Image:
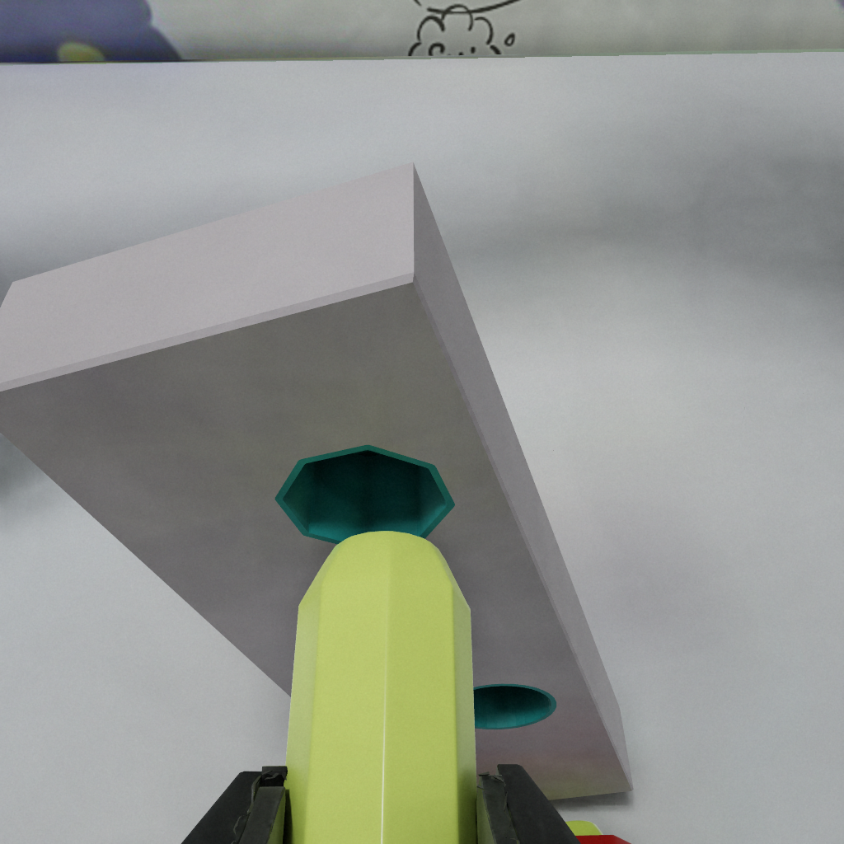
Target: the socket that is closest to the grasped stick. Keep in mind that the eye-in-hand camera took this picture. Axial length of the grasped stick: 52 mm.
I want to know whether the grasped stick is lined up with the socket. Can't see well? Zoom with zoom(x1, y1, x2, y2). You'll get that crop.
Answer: zoom(100, 324, 620, 844)
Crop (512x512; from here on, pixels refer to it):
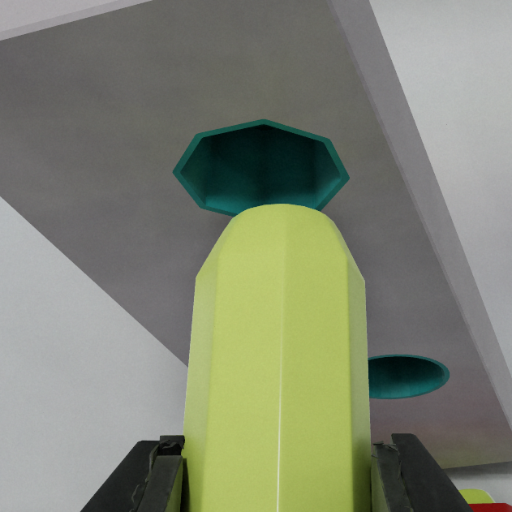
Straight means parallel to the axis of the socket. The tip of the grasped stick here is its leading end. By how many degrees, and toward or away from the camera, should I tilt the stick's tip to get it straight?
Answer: 7.3 degrees, away from the camera.
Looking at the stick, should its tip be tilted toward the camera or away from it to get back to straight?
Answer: away
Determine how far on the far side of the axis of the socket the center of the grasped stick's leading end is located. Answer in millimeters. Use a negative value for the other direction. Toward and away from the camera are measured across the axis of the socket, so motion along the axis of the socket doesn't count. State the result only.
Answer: 0
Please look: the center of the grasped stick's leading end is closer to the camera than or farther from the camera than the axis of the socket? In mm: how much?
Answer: 0 mm
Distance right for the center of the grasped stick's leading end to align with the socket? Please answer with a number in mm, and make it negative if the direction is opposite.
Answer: -3
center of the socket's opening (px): [261, 175]
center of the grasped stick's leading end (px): [282, 226]
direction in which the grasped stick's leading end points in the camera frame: [0.00, -0.83, 0.56]
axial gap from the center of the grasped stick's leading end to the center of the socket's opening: 7 mm
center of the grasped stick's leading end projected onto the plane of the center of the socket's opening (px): [283, 177]
